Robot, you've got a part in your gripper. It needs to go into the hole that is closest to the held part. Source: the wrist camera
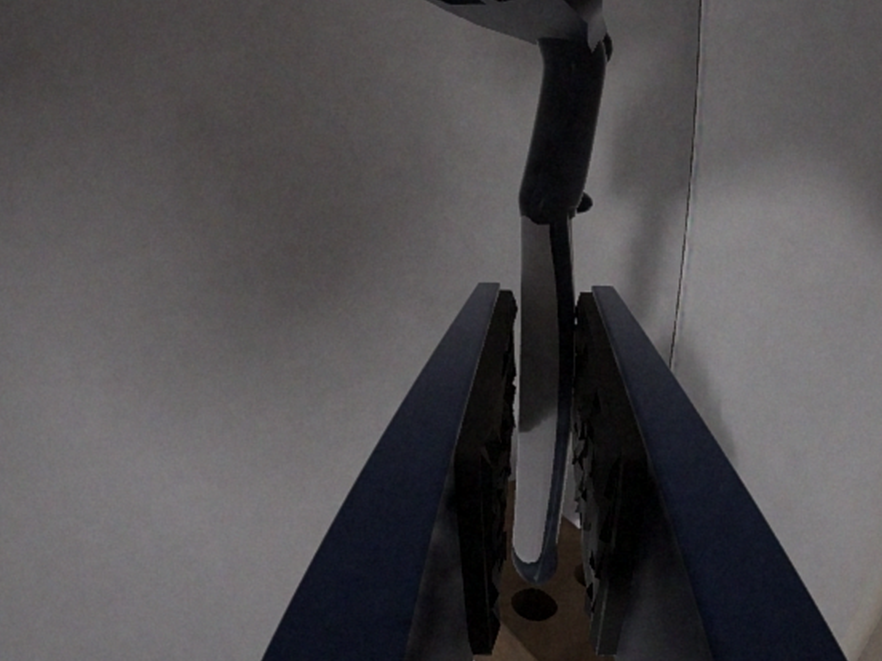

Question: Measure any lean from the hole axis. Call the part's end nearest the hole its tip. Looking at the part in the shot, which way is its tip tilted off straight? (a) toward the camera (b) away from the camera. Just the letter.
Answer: b
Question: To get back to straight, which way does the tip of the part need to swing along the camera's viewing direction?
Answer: Toward the camera
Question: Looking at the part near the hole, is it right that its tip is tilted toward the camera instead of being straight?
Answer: No
